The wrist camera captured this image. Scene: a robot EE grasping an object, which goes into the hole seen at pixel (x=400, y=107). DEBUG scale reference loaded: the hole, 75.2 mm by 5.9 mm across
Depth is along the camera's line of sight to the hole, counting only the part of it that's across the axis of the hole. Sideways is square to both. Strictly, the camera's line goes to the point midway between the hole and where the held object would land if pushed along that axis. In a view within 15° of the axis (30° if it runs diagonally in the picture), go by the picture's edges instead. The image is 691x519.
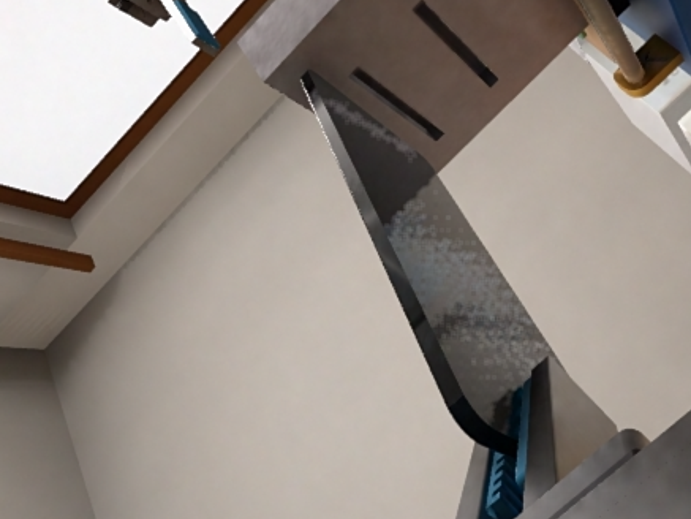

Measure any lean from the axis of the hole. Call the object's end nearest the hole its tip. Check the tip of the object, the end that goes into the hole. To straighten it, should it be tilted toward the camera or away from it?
Toward the camera
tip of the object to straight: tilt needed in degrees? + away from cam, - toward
-17°
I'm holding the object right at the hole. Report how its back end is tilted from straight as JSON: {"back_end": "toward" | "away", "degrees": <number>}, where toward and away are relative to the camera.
{"back_end": "toward", "degrees": 17}
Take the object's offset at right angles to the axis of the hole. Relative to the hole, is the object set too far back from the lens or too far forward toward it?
Too far forward toward the lens, 23.3 mm.
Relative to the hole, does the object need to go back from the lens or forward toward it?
Back from the lens, 23.3 mm.
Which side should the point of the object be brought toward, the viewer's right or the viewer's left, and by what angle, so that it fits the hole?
The viewer's left, 4°
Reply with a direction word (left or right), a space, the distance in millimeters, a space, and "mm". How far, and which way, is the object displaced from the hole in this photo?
left 14.5 mm
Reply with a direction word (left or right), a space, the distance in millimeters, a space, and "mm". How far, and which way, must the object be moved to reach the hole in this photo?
right 14.5 mm
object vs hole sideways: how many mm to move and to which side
14.5 mm, right
